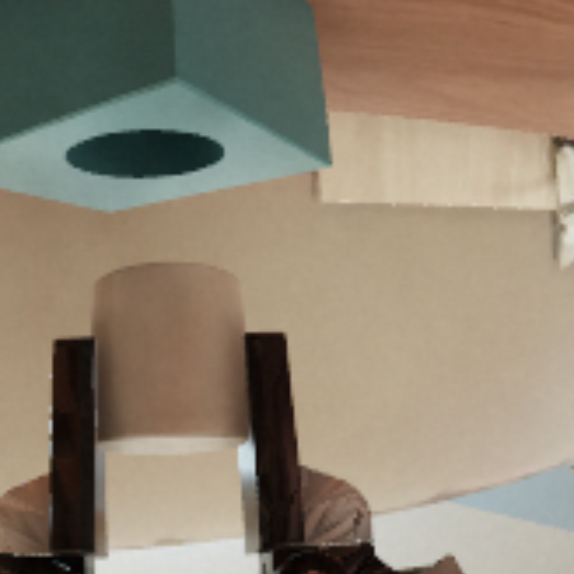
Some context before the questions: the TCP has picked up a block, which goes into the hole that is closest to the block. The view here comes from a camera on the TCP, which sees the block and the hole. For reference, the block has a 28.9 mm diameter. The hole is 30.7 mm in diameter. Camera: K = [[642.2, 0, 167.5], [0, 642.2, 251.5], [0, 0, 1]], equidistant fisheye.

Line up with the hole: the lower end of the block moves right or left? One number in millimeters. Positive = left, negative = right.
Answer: 3
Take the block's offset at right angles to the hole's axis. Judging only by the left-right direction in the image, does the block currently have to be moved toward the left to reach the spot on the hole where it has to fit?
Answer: Yes
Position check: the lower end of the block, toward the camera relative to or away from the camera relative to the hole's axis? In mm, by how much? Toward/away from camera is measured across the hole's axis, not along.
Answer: Unclear from this view: somewhere between 1 mm toward and 9 mm away. A closer look or another angle would help.
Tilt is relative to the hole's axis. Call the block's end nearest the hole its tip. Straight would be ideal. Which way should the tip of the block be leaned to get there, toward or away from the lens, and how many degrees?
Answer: Toward the lens, 15.0°
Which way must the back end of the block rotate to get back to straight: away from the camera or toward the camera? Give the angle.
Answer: Away from the camera, 15.0°
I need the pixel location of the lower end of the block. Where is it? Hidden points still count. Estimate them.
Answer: (167, 289)
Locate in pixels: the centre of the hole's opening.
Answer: (145, 156)
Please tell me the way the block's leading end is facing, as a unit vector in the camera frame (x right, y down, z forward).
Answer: [-0.03, -0.92, 0.40]
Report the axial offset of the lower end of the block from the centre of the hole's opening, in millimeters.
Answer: 25
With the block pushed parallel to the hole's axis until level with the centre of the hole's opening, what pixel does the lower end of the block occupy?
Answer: (162, 162)
